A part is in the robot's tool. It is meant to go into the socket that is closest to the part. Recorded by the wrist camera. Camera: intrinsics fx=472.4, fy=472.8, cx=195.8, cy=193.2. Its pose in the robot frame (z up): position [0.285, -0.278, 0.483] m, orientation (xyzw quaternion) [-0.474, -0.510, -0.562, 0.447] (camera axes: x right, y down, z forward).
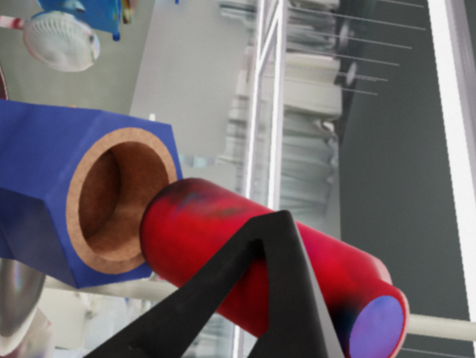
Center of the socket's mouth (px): (128, 201)
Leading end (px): (185, 228)
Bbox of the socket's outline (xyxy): [78, 141, 169, 260]
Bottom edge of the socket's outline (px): (111, 260)
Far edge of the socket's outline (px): (166, 212)
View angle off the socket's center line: 44.2°
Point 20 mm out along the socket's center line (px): (162, 210)
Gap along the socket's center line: 11.0 mm
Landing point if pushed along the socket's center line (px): (167, 223)
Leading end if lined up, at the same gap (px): (146, 206)

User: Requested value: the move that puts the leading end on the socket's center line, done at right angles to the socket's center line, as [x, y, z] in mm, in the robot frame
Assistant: [-9.8, -20.7, -17.4]

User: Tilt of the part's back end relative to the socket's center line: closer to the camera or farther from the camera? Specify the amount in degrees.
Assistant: Closer, 20.1°

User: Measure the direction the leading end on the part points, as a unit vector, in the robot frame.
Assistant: [-0.05, 0.87, -0.49]

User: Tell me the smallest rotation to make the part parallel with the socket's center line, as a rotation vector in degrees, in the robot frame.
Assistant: [-21, -2, -2]

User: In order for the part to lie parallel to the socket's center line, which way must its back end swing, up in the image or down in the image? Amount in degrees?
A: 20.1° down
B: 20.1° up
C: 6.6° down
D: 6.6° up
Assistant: D

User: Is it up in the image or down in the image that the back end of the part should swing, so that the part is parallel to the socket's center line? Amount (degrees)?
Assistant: Up, 6.6°

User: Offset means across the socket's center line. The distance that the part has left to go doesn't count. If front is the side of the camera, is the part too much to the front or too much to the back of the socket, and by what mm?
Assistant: Too much to the back, 28.4 mm.

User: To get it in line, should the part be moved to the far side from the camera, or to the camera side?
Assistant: To the camera side, 28.4 mm.
